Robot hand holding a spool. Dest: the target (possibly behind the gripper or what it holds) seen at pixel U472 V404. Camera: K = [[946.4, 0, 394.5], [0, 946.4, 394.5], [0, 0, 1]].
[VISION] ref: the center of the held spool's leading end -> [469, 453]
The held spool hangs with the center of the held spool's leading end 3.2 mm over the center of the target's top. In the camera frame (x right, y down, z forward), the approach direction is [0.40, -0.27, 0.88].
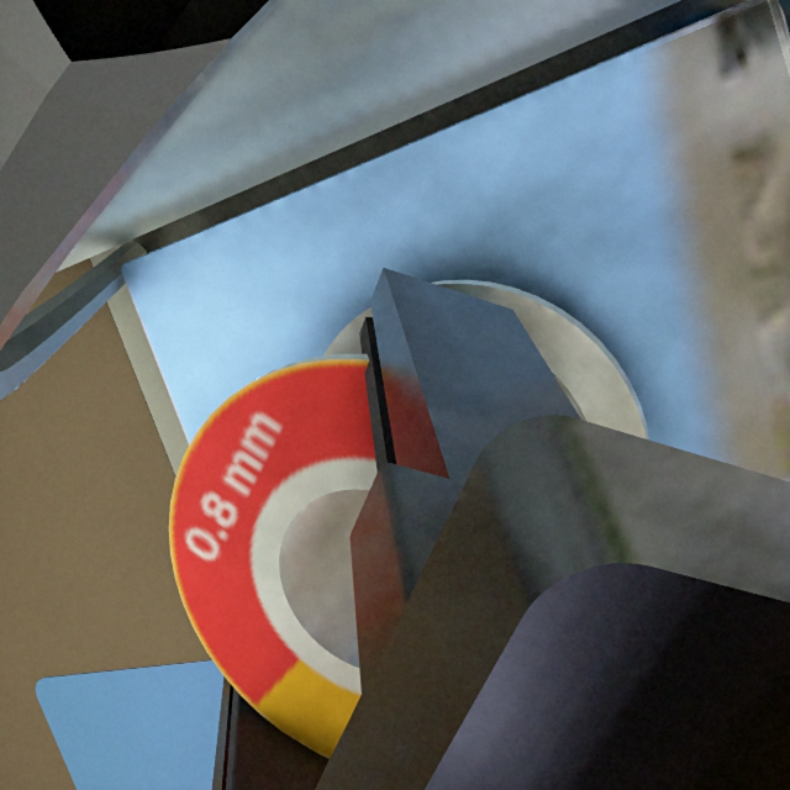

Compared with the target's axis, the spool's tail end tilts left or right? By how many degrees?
right, 3 deg
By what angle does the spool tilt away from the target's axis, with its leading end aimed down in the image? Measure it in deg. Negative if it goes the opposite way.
-2
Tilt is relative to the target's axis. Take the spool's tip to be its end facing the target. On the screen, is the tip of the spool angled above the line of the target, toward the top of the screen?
Yes
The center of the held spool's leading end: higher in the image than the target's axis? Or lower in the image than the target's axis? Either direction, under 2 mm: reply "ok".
lower
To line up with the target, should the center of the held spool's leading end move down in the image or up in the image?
up
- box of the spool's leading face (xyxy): [309, 279, 651, 609]
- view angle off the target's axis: 25 deg
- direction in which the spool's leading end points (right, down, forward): [0.34, -0.31, 0.89]
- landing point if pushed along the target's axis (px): [477, 446]
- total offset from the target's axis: 6.3 mm
